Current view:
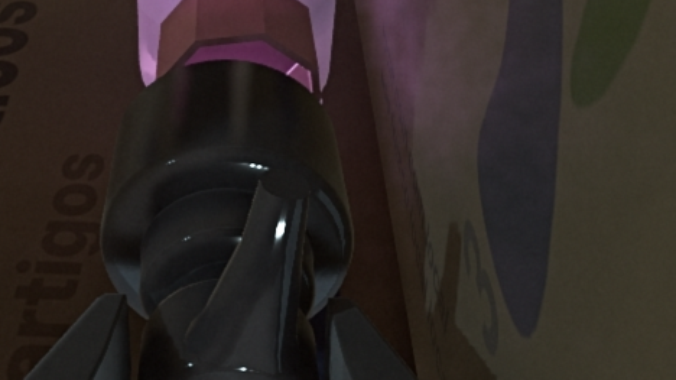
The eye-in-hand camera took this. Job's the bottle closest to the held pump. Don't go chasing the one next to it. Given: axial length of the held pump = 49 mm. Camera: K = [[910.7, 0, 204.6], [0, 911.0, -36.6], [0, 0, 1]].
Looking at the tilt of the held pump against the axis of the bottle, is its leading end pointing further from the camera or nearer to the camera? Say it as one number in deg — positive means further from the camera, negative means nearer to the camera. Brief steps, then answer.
If it were straight, the held pump would be seen about 41° from end-on
It's seen about 37° from end-on
Its rear end leans 41 - 37 = 4° nearer to the camera, so its leading end points further from the camera
Answer: +4
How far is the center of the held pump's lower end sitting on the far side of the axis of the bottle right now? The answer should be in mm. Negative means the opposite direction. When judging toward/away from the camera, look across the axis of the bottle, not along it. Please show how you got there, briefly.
Leading end at (225, 153), bottle at (239, 104)
Gap along the axis ≈ 12.0 mm
Pushed straight on, it lands at (225, 107)
Its miss has a component of 2.1 px further from the camera
Scale that way ≈ 4.68 px/mm
Offset = 2.1 / 4.68 = 0.4 mm
Answer: +0.4
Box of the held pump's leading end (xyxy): [115, 59, 336, 239]
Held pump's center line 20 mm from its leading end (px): (226, 242)
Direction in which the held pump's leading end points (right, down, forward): [0.01, -0.43, 0.90]
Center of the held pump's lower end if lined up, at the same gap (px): (241, 151)
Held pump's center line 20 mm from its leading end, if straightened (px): (227, 249)
